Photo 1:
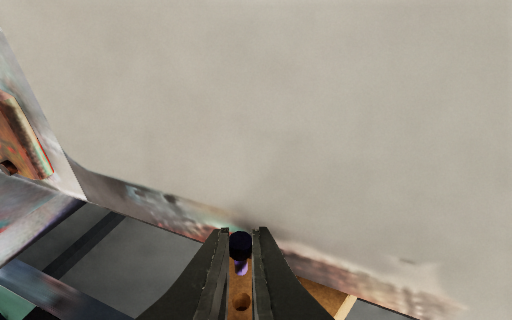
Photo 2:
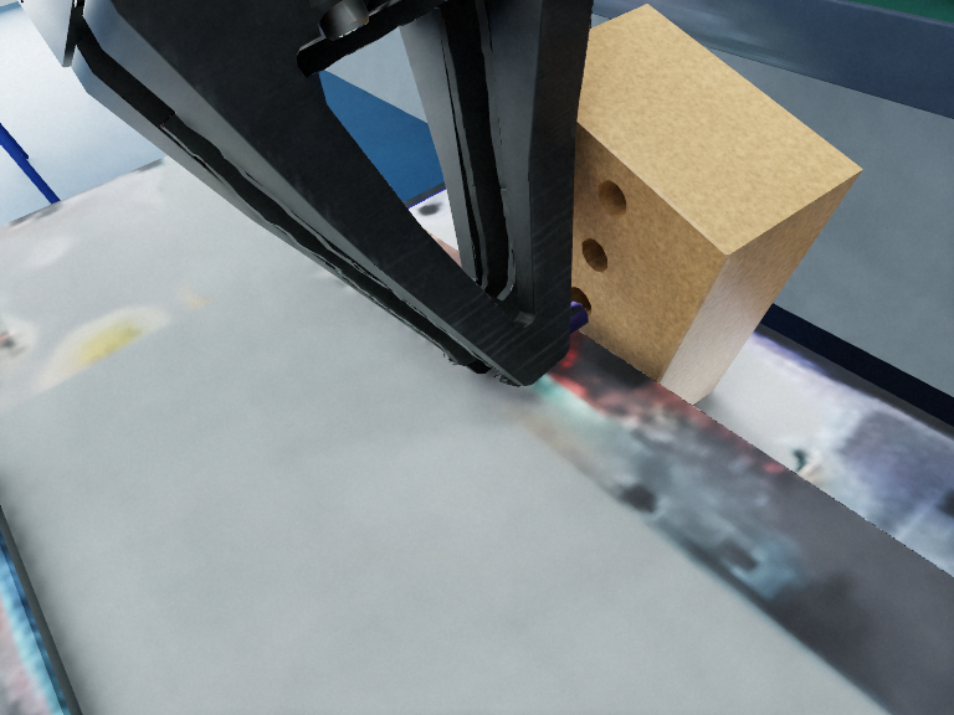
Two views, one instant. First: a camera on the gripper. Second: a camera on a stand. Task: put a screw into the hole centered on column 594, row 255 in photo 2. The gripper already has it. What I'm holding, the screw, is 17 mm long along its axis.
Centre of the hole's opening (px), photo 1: [241, 301]
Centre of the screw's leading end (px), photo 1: [240, 270]
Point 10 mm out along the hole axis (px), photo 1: [240, 286]
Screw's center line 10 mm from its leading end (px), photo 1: [240, 253]
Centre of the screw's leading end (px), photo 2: [581, 311]
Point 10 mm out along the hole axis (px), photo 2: [552, 279]
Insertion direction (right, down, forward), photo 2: [0.80, -0.48, 0.37]
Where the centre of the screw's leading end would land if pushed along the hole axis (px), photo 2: [608, 295]
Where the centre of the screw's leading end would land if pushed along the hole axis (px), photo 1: [241, 280]
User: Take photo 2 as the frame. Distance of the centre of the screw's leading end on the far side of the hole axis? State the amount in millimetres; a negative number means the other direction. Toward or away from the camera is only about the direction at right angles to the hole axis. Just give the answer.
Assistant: 3
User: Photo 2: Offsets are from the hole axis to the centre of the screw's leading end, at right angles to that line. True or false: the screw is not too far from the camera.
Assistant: False
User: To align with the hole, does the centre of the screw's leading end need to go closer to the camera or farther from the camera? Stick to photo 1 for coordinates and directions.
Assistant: Closer
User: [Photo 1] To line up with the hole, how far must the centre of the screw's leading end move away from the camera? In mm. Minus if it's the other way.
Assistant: -8
